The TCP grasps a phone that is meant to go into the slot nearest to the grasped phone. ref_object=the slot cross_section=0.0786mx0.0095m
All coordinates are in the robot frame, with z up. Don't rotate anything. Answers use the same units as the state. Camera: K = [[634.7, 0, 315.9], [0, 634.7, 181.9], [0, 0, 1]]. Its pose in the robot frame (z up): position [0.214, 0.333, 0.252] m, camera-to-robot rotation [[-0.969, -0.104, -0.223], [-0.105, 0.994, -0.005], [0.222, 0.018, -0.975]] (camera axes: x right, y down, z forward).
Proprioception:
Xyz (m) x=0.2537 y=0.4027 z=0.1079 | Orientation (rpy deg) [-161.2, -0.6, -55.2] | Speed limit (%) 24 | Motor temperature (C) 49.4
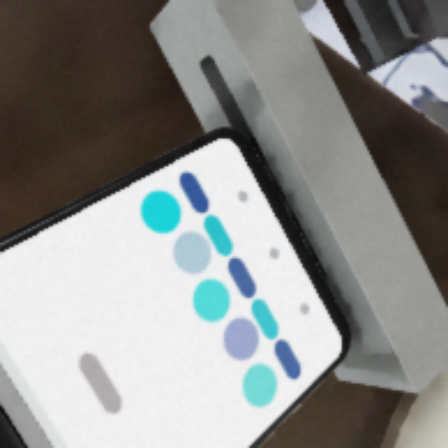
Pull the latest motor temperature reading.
49.4 C
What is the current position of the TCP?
x=0.2537 y=0.4027 z=0.1079
